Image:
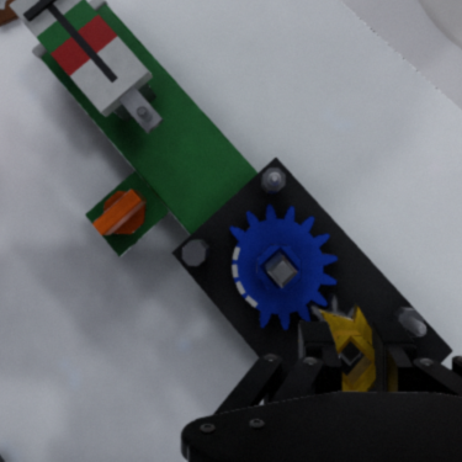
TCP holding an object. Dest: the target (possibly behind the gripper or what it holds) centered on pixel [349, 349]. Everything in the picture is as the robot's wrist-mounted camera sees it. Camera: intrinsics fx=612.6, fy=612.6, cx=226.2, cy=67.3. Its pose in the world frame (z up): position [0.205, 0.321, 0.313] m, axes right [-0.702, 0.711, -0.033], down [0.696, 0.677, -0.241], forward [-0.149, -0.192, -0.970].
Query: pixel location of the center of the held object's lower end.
[345, 354]
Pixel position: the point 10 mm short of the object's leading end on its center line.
[350, 360]
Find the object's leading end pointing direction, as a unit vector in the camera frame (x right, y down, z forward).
[0.03, 0.24, 0.97]
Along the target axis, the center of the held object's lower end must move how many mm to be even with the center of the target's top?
Hard to tell from nearly end-on: roughly 0 to 20 mm. A look from the side would help.
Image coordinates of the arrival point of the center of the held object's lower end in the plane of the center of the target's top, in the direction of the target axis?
[340, 348]
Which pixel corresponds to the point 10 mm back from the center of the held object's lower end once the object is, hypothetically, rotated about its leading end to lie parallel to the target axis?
[350, 360]
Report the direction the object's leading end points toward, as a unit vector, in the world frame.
[0.00, 0.00, -1.00]
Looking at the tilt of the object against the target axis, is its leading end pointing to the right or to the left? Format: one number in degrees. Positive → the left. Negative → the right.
0
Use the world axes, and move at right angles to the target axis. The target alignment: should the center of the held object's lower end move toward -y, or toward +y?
+y
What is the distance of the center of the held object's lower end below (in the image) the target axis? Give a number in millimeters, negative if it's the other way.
-0.4
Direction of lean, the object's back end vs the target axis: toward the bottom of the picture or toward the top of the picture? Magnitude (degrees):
0 degrees
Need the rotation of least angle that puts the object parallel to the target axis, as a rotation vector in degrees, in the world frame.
[0, 0, 0]
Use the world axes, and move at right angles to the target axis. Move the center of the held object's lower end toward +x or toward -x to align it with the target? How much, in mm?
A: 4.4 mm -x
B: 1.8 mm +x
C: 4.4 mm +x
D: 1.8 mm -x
D
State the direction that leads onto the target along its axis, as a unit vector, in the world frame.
[0.00, 0.00, -1.00]
